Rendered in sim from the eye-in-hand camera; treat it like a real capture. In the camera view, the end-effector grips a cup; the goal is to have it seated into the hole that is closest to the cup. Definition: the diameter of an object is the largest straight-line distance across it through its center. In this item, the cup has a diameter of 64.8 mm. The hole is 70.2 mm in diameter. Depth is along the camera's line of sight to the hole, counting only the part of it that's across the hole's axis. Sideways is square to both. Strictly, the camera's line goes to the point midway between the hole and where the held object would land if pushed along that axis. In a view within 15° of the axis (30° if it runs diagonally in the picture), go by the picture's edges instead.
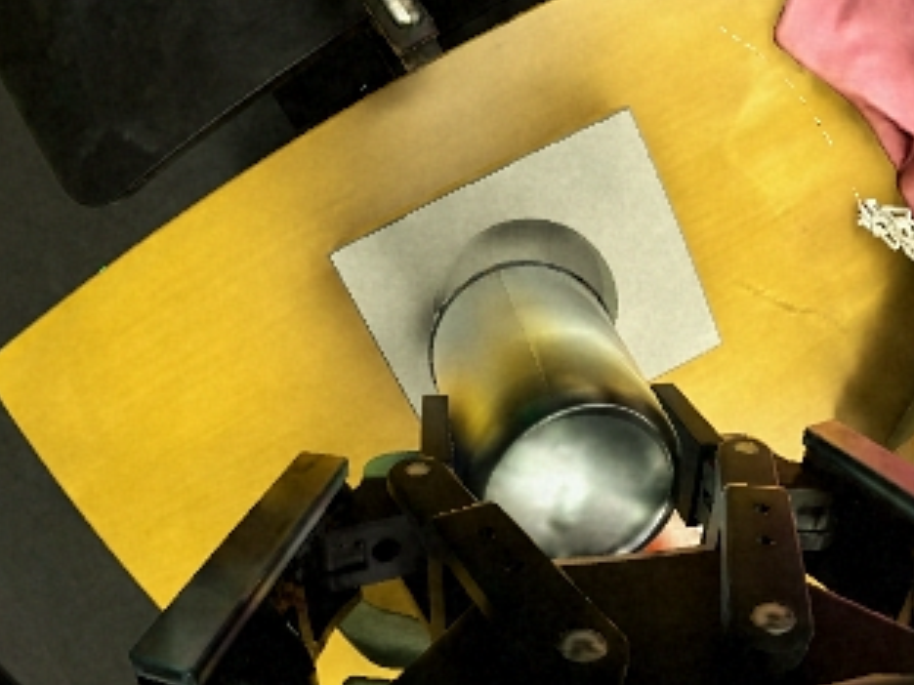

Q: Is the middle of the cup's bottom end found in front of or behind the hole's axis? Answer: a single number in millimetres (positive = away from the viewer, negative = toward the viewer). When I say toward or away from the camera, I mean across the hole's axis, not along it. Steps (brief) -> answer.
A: Leading end at [523, 352], hole at [527, 311]
Gap along the axis ≈ 23.6 mm
Pushed straight in, it lands at [514, 332]
Its miss has a component of 12.6 px away from the viewer
Scale that way ≈ 2.54 px/mm
Offset = 12.6 / 2.54 = 5.0 mm
Answer: +5.0
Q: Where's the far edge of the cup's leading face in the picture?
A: [561, 426]
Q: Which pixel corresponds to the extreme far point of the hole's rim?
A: [566, 388]
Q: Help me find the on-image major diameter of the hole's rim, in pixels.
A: 186 px
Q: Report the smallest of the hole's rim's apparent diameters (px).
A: 177 px
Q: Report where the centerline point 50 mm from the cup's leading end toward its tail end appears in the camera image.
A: [548, 415]
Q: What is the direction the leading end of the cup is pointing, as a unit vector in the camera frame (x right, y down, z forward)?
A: [0.00, -0.29, 0.96]
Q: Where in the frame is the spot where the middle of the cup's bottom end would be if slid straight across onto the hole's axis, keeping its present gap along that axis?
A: [538, 329]
